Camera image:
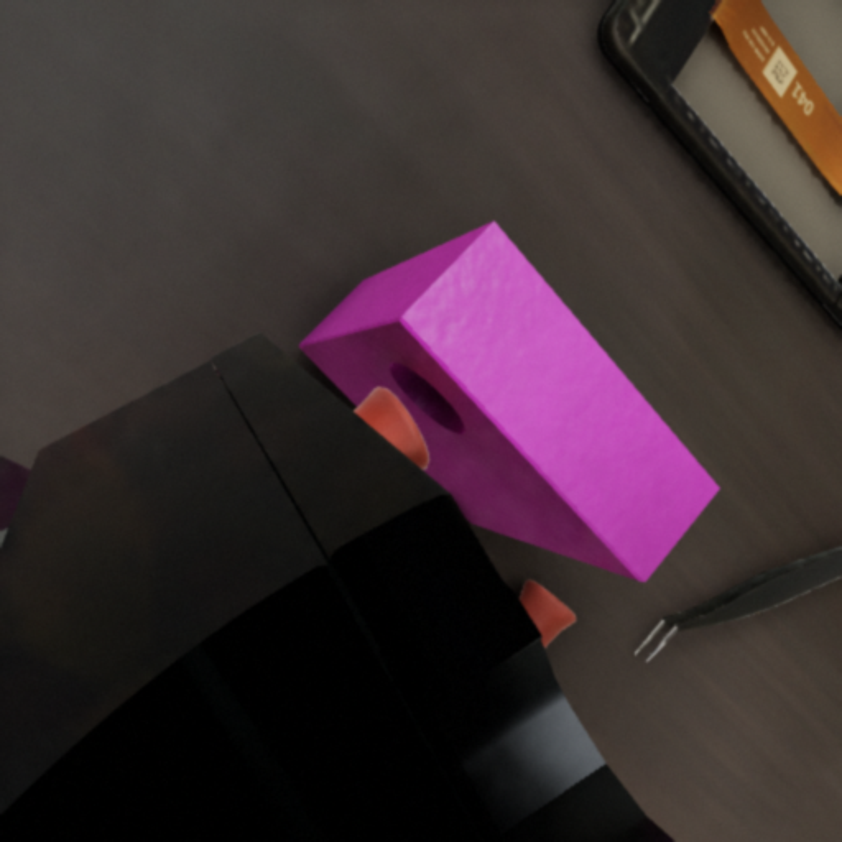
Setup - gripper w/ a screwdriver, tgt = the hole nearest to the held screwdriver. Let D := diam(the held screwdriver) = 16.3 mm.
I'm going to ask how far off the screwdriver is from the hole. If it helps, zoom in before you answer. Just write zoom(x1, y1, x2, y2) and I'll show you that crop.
zoom(340, 290, 520, 470)
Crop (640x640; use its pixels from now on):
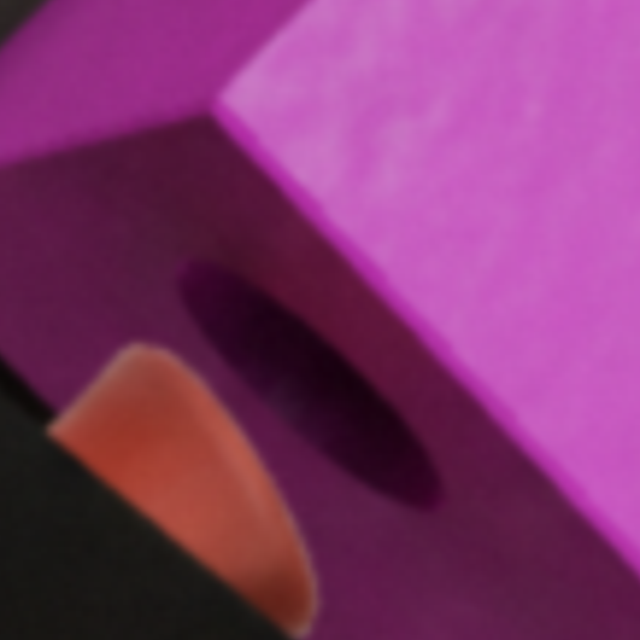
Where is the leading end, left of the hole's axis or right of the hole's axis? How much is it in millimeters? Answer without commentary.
0 mm
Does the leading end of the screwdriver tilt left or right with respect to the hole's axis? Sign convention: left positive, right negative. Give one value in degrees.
-16
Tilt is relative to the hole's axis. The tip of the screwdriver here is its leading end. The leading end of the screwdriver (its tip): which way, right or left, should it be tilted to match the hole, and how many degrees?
Left, 16°
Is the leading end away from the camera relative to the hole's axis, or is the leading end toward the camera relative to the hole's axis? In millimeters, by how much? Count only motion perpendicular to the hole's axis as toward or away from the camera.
Toward, 3 mm
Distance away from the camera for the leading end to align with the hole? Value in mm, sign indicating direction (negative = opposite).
3
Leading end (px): (230, 483)
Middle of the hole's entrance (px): (307, 386)
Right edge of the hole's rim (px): (440, 508)
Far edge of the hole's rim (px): (279, 417)
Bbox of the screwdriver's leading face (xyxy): [139, 337, 324, 627]
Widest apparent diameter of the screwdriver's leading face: 336 px
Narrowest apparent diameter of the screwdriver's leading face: 76 px
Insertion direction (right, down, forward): [0.66, -0.71, 0.22]
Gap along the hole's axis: 7 mm
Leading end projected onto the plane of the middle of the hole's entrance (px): (326, 380)
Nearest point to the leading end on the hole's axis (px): (213, 487)
